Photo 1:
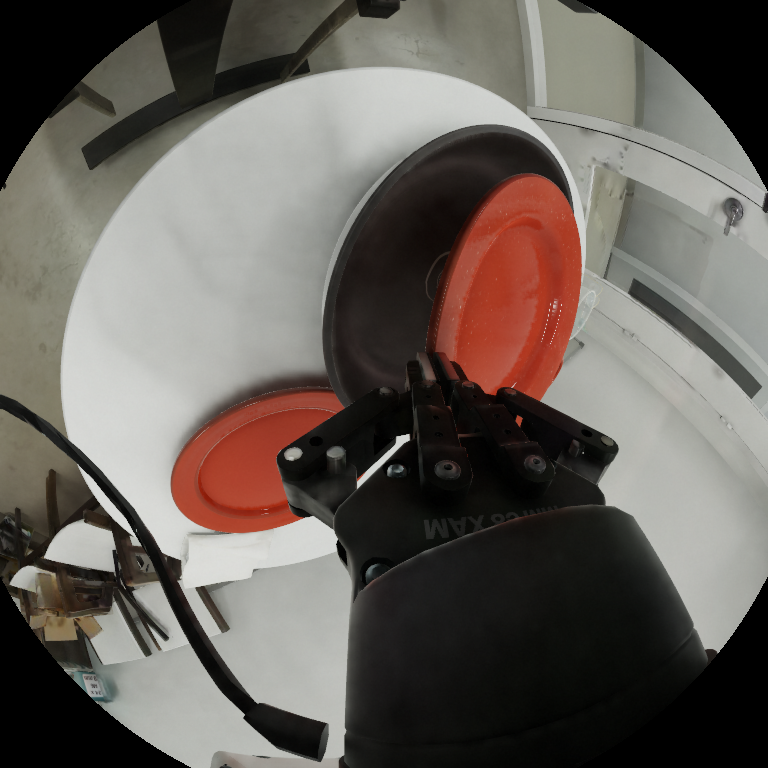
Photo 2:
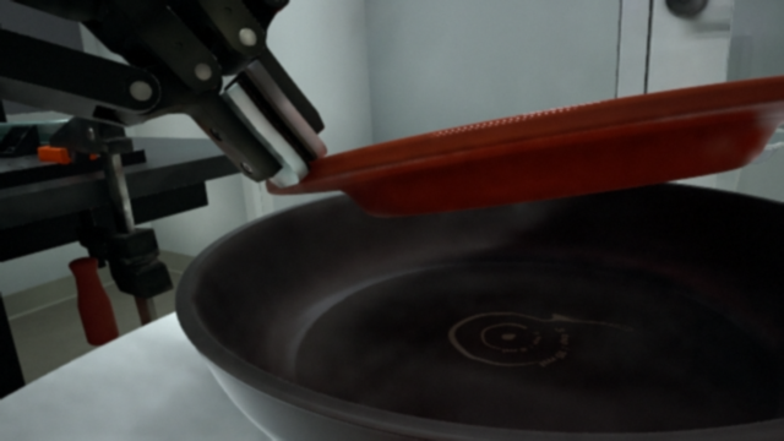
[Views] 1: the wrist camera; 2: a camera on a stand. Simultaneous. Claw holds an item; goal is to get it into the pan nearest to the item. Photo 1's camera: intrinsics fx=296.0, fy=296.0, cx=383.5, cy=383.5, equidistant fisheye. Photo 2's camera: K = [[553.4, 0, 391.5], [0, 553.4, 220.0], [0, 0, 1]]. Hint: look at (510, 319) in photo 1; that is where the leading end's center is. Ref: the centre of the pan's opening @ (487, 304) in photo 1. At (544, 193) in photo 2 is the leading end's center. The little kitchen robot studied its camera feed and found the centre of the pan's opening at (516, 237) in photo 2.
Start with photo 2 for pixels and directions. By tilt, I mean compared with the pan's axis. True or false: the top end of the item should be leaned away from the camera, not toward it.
False
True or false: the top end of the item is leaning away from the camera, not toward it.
True
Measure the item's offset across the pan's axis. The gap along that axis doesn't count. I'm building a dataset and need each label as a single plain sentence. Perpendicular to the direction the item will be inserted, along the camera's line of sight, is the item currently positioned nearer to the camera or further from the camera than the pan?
It is positioned further from the camera.
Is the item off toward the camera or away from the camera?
away from the camera
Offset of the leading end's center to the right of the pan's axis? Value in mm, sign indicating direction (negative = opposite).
13.2
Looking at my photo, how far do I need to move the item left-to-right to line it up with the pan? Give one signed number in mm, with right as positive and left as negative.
-13.2 mm
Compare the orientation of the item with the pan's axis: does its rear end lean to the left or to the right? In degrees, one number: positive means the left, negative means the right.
8
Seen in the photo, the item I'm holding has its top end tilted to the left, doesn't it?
Yes
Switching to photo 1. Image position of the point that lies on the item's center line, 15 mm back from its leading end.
(524, 324)
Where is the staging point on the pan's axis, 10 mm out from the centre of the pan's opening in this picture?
(495, 309)
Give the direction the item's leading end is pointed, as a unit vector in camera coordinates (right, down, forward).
[-0.59, -0.41, 0.70]
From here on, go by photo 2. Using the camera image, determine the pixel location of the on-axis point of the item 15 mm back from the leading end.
(540, 162)
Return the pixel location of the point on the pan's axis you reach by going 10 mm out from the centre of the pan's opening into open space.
(516, 217)
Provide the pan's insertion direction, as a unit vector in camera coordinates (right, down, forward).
[0.06, 0.96, 0.26]
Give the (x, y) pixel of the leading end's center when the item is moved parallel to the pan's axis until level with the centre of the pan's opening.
(543, 233)
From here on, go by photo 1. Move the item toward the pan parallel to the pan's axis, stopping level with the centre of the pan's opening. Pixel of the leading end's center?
(494, 308)
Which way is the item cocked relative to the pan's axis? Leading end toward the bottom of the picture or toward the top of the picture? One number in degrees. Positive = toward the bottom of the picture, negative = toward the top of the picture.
13
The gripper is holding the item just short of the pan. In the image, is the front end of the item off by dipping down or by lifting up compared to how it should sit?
down
